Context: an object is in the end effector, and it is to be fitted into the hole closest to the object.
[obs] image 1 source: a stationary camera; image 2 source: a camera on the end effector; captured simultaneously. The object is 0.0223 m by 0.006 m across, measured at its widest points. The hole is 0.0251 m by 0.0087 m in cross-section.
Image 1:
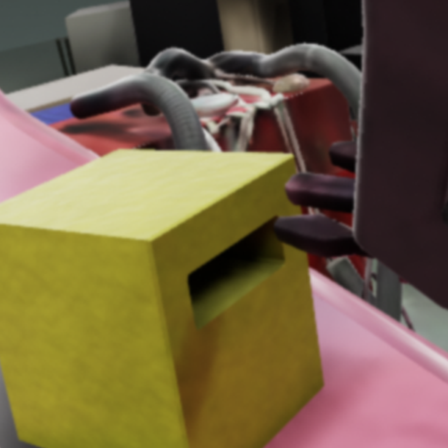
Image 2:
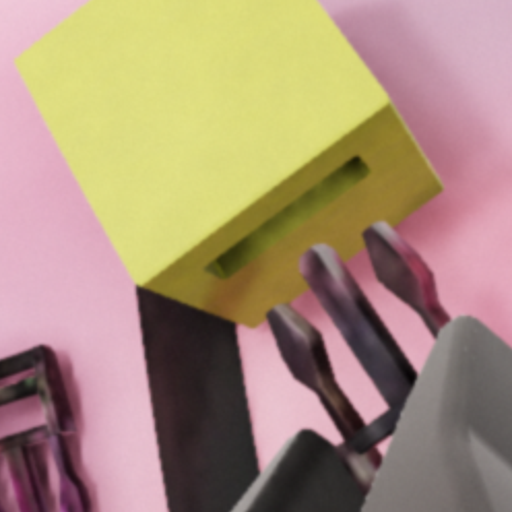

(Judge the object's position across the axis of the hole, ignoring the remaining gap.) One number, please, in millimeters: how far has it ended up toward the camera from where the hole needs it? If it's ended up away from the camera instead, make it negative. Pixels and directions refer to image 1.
+3.6 mm
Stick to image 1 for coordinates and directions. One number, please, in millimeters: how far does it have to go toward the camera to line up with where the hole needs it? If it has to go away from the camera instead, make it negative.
-3.6 mm
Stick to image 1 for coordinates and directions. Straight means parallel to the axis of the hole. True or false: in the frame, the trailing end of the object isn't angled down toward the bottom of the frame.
False
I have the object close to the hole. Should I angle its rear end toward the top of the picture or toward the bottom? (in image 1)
Top
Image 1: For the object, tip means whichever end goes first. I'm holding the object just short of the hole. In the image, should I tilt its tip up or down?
Down
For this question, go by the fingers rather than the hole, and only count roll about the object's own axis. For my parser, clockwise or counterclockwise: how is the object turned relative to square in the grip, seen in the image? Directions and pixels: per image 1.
counterclockwise
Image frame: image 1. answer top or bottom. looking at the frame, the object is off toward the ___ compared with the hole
top
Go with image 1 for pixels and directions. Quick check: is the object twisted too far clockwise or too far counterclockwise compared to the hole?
counterclockwise
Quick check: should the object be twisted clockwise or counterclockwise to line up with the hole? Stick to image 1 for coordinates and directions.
clockwise
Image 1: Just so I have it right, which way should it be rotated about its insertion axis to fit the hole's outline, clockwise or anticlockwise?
Clockwise
